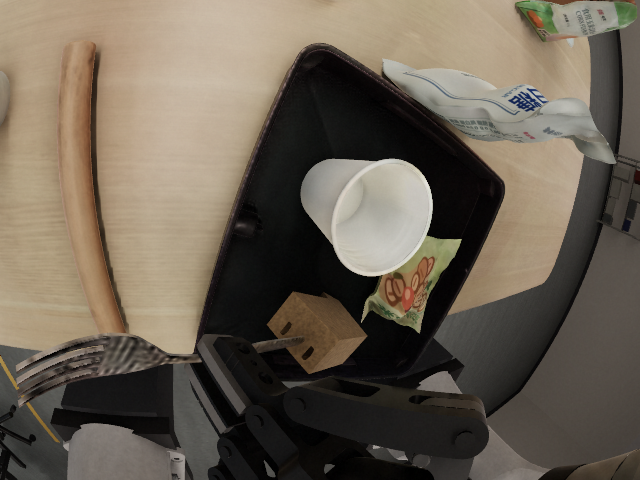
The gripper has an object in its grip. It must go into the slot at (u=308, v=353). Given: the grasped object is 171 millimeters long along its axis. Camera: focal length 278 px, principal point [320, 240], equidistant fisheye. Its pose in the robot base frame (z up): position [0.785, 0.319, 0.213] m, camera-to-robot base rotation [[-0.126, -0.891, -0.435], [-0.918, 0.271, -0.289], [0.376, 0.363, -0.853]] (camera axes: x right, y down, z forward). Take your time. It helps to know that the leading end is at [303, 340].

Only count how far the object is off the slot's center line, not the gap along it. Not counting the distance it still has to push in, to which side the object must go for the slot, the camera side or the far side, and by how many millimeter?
To the camera side, 1.8 mm.
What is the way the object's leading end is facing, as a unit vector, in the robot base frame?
[-0.64, -0.57, -0.52]
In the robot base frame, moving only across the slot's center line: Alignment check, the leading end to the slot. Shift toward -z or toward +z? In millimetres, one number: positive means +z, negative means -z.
7.9
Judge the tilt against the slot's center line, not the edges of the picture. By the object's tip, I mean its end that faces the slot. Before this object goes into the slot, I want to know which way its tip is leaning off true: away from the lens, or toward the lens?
Away from the lens
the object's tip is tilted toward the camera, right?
no
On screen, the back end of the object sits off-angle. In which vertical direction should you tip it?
Up
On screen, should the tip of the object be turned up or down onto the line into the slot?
down
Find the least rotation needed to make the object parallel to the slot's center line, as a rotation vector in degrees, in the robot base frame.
[-3, 3, 0]
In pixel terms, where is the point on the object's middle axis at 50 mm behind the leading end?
[261, 348]
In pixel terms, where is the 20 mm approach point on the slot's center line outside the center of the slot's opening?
[292, 356]
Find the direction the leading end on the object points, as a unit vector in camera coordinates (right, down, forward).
[0.41, 0.22, 0.88]
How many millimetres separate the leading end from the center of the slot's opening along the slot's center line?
1.1 mm
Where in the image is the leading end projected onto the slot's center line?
[307, 353]
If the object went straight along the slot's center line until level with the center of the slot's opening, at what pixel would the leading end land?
[304, 340]
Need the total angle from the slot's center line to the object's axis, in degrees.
4°
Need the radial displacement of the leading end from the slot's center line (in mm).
10.1 mm
